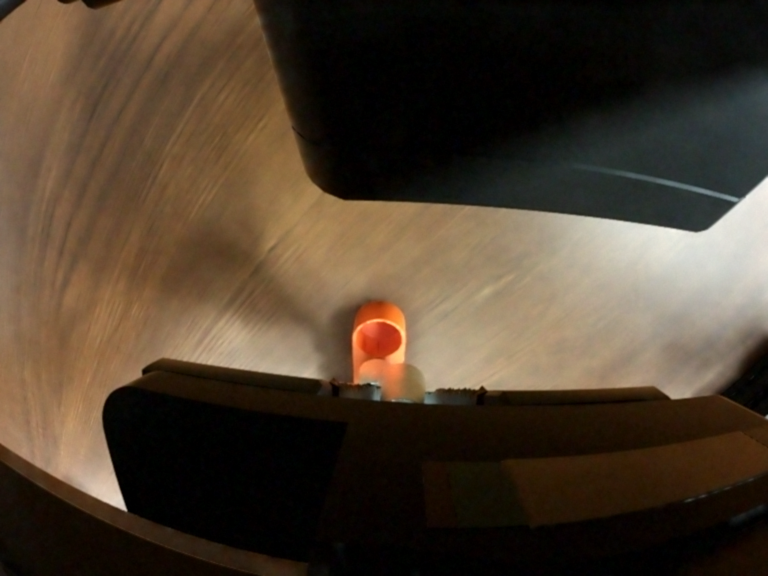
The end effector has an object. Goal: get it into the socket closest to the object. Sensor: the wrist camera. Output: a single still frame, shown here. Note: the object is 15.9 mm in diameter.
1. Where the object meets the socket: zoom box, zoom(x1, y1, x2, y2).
zoom(320, 290, 490, 460)
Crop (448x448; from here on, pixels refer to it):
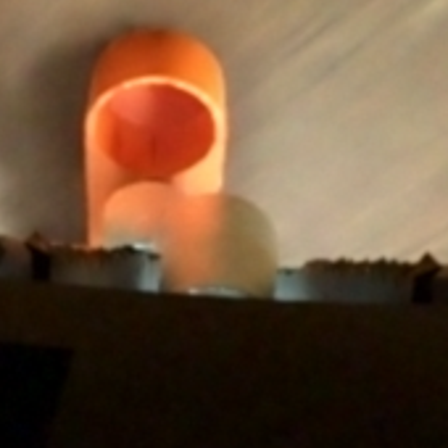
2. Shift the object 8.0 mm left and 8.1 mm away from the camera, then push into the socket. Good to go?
No. That move goes the wrong way. Swing the object's back end 14° away from the camera, pivoting on its leading end. Shift the object 8.0 mm left and 8.1 mm towards the camera. Then slide it straight in.
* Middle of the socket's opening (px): (155, 131)
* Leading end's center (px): (215, 244)
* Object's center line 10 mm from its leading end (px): (215, 288)
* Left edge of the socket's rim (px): (94, 130)
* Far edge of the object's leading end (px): (213, 295)
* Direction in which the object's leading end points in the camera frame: [0.05, -0.30, 0.95]
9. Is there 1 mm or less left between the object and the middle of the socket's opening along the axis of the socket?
No
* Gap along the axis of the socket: 12.9 mm
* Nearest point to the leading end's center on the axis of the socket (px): (151, 197)
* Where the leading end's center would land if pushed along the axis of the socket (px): (214, 177)
